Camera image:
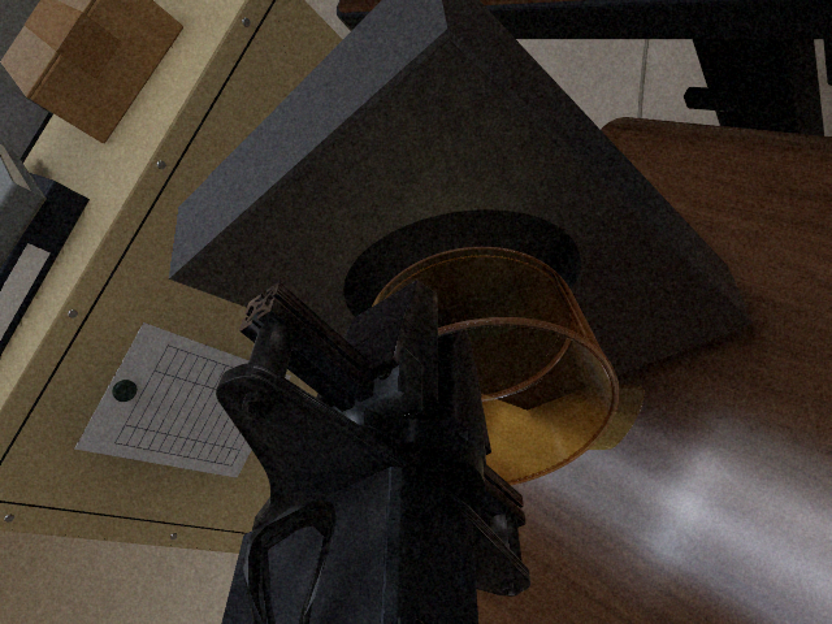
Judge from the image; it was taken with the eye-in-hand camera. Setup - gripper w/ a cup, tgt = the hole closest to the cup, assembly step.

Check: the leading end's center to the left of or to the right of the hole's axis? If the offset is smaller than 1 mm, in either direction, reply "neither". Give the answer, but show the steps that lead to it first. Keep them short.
Leading end at [470, 331], hole at [462, 287]
Gap along the axis ≈ 13.0 mm
Pushed straight in, it lands at [465, 301]
Its miss has a component of 1.5 px to the right
Scale that way ≈ 2.68 px/mm
Offset = 1.5 / 2.68 = 0.6 mm
So: neither

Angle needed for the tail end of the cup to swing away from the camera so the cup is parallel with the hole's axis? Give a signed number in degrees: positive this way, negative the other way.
+18

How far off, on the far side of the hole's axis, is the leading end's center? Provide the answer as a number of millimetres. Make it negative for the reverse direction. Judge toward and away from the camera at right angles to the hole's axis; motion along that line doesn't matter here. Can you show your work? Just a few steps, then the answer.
Leading end at [470, 331], hole at [462, 287]
Gap along the axis ≈ 13.0 mm
Pushed straight in, it lands at [465, 301]
Its miss has a component of 14.6 px further from the camera
Scale that way ≈ 1.4 px/mm
Offset = 14.6 / 1.4 = 10.4 mm
So: +10.4
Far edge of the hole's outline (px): [470, 340]
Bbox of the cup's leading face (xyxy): [365, 245, 575, 399]
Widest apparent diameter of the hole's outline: 239 px
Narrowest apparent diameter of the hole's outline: 129 px
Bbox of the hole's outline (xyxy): [344, 210, 580, 343]
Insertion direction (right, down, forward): [-0.10, -0.86, 0.51]
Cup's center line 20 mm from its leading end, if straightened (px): [478, 380]
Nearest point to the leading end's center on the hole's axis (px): [466, 318]
